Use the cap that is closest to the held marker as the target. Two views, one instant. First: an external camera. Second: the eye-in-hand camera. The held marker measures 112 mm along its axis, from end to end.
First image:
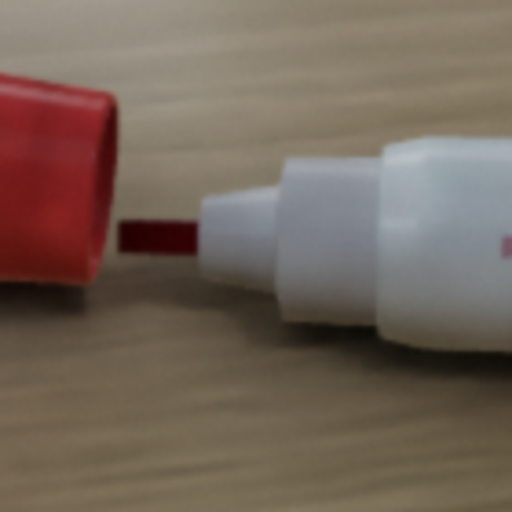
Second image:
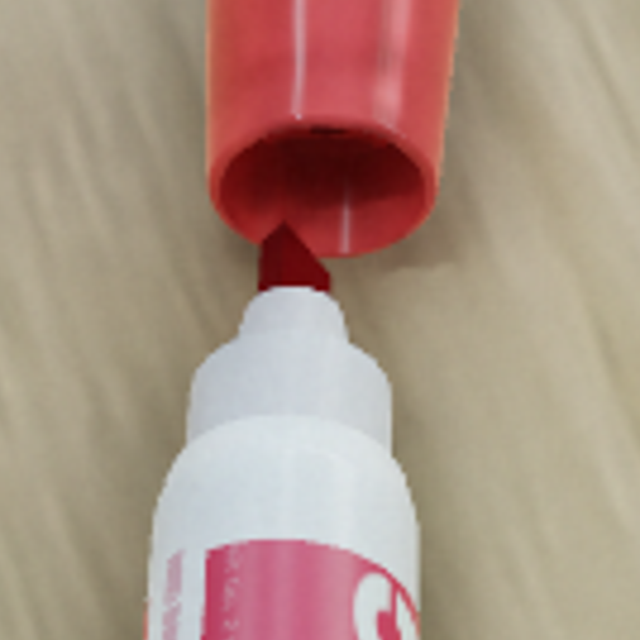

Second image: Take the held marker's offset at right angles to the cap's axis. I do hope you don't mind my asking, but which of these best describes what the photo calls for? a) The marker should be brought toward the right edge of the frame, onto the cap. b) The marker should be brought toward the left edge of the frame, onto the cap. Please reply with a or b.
a

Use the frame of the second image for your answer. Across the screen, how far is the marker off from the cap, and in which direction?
2.1 mm to the left

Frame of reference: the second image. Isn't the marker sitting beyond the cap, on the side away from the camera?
Yes

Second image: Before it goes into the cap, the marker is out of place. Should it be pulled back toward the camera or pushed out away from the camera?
Pulled back

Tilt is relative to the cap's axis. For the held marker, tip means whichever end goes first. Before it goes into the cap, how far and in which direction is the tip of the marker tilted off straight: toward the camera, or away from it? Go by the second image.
6° away from the camera

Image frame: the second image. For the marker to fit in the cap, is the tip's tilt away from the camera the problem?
Yes
